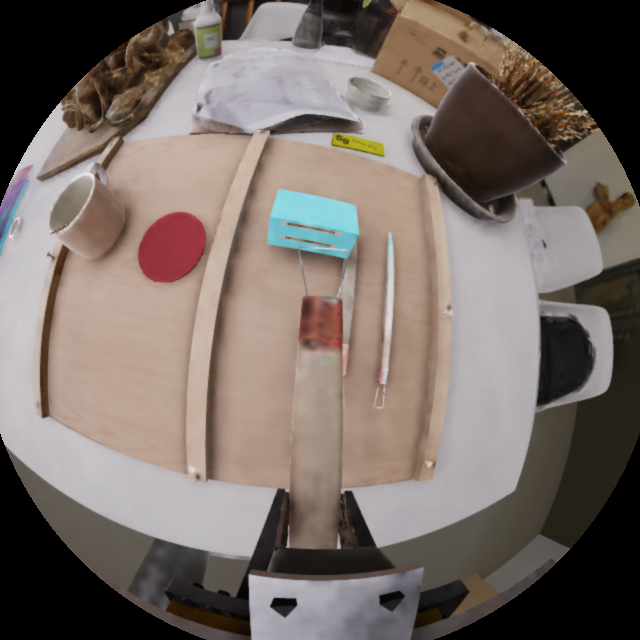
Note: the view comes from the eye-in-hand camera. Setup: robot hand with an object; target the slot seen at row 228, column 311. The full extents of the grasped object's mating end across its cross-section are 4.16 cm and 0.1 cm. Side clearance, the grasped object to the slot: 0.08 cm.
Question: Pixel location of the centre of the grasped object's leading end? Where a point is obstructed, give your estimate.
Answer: [324, 247]

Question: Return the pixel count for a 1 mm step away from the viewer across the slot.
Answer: 0.9

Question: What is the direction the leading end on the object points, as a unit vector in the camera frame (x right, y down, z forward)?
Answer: [0.04, -0.89, 0.46]

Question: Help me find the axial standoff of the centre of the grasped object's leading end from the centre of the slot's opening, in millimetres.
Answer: 25

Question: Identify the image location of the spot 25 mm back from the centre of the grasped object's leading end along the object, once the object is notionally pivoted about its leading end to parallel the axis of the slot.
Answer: [323, 272]

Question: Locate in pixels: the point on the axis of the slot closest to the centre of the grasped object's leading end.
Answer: [309, 248]

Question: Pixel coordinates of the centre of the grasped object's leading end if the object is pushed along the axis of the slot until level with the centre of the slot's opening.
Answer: [325, 227]

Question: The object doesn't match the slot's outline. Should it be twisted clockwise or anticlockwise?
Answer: clockwise

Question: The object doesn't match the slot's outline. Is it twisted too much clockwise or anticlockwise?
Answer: anticlockwise

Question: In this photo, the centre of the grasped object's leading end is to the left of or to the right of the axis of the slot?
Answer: Right
